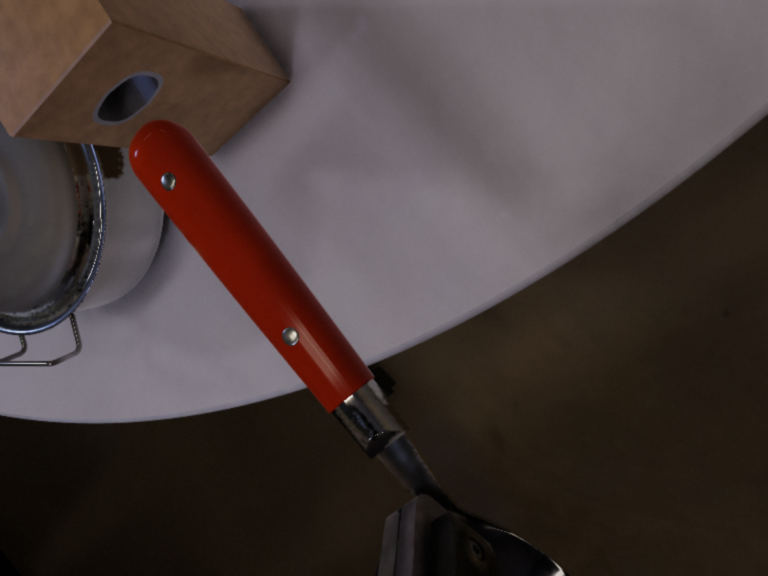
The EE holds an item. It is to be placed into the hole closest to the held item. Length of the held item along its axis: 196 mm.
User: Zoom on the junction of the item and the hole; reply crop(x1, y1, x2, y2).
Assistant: crop(0, 0, 430, 430)
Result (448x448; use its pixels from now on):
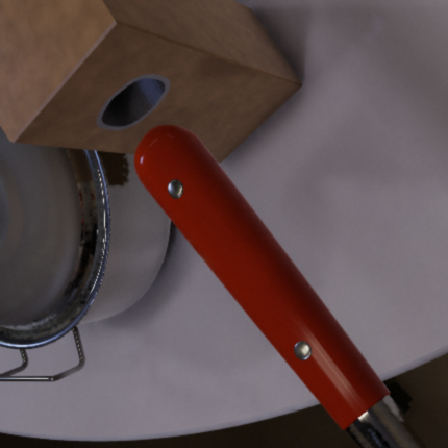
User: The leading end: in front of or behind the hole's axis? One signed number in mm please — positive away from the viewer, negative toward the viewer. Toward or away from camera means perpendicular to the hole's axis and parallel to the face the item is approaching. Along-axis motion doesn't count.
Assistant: -8.2
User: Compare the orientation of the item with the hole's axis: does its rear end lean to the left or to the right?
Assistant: Right
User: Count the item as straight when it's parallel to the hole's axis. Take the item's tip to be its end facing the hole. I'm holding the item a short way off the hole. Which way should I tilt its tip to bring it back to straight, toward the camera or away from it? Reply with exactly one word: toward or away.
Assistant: toward
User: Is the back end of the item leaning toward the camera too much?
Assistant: Yes
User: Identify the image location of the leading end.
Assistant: (150, 135)
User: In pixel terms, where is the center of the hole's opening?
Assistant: (133, 103)
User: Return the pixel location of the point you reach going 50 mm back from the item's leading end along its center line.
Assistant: (270, 287)
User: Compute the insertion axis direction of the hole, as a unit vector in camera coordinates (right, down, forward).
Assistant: [-0.55, -0.83, 0.09]
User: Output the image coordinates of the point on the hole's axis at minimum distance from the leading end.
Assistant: (161, 146)
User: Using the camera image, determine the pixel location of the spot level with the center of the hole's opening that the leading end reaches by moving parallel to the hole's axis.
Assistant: (121, 89)
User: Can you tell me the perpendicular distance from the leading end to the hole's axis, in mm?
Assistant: 8.3 mm
